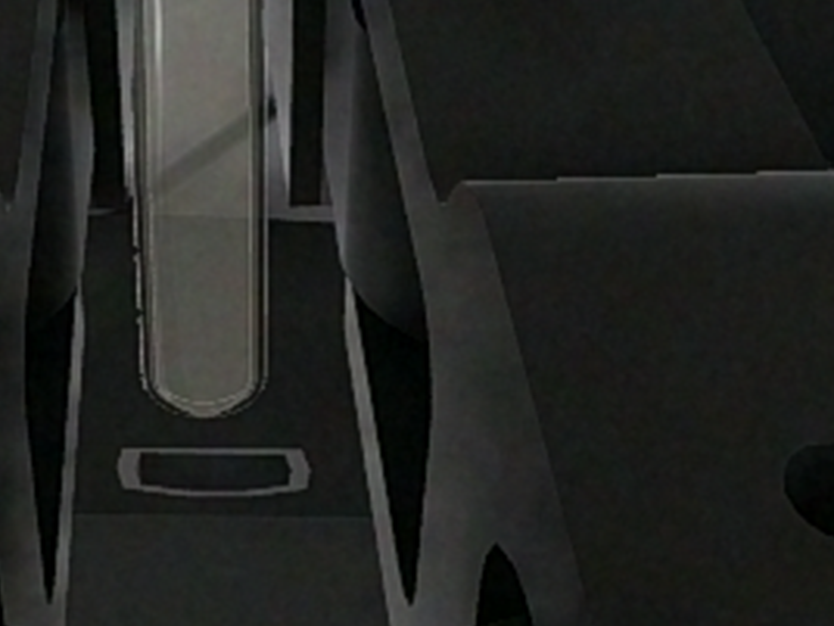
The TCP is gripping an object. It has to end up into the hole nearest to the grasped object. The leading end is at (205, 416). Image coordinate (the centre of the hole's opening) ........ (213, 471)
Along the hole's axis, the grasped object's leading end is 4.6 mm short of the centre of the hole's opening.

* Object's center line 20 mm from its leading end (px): (200, 242)
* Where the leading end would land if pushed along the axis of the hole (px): (205, 456)
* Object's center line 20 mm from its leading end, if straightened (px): (205, 228)
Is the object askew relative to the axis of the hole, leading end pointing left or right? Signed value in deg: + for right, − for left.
1.2
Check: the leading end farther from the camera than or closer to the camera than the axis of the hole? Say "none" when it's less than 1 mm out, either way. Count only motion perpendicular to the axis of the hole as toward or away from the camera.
Farther
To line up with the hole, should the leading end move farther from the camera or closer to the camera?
Closer
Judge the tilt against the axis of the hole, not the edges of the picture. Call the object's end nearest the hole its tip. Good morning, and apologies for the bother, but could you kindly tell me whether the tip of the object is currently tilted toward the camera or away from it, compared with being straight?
Away
